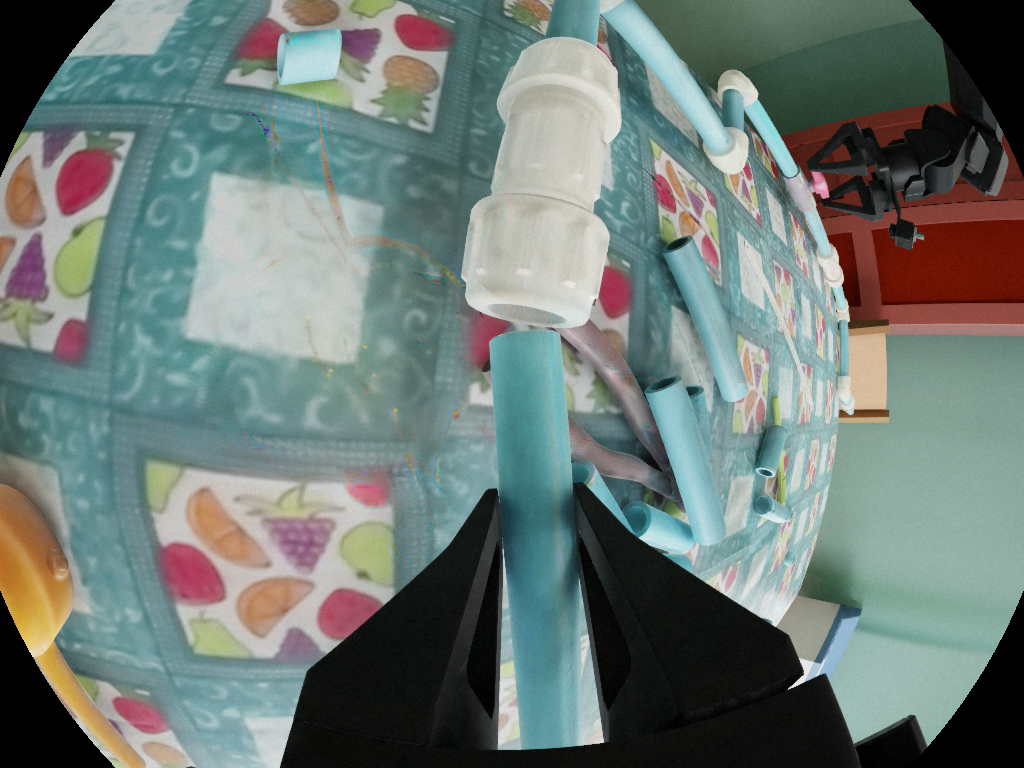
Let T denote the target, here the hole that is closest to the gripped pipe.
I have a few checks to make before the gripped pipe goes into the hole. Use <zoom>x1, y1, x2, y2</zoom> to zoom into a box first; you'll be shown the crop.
<zoom>290, 270, 660, 640</zoom>
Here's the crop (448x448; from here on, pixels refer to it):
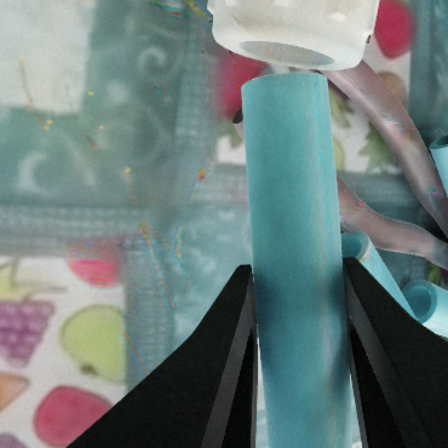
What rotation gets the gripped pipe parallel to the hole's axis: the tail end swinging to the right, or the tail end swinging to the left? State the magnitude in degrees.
Left, 14°
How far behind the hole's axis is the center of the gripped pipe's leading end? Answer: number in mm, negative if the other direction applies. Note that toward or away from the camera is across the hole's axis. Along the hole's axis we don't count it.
+6.2
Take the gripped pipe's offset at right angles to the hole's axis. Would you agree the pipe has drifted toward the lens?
No
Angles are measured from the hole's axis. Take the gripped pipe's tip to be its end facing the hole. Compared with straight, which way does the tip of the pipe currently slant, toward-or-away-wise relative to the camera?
Away from the camera
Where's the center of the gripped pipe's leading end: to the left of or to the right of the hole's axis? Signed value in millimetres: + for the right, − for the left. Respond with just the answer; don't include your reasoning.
+0.5
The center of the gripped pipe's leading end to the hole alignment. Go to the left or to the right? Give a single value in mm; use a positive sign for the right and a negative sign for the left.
-0.5
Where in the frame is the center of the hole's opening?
(286, 54)
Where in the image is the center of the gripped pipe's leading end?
(283, 80)
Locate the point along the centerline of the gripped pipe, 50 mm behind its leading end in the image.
(299, 288)
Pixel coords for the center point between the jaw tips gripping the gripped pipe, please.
(297, 279)
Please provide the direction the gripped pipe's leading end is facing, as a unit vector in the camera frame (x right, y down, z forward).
[-0.07, -0.99, 0.13]
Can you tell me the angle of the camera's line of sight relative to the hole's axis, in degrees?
79°
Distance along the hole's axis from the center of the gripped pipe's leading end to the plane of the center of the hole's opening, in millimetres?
5.3 mm
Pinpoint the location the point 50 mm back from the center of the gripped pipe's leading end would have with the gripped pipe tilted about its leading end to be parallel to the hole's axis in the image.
(249, 279)
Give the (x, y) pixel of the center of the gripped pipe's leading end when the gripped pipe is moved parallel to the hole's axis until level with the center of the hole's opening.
(287, 59)
